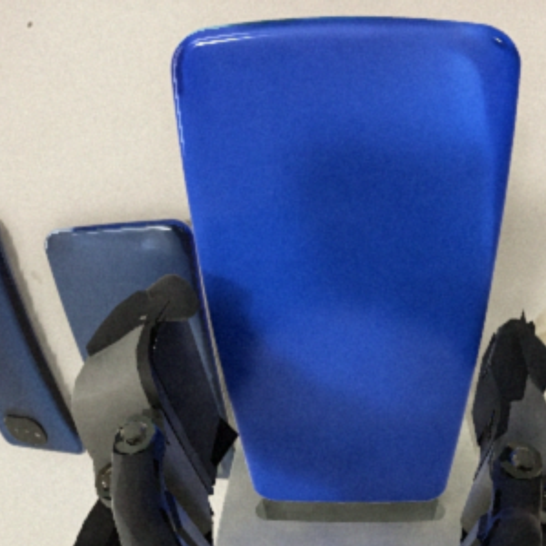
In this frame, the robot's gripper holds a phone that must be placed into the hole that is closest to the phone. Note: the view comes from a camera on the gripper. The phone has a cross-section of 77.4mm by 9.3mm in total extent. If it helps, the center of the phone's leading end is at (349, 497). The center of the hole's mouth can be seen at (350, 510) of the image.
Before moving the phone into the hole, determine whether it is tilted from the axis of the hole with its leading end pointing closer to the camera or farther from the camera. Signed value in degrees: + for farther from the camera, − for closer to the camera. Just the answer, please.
1

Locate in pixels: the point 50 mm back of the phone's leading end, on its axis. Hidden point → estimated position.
(348, 413)

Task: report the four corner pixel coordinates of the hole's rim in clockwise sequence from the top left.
(258, 496), (443, 497), (446, 520), (254, 519)

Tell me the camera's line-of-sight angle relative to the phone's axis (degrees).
33 degrees

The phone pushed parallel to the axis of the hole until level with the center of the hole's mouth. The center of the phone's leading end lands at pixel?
(349, 507)

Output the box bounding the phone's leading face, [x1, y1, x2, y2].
[265, 489, 434, 503]

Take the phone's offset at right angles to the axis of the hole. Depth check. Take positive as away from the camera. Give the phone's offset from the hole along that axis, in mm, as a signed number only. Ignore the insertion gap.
+2

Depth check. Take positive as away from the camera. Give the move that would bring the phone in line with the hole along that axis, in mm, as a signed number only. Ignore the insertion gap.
-2
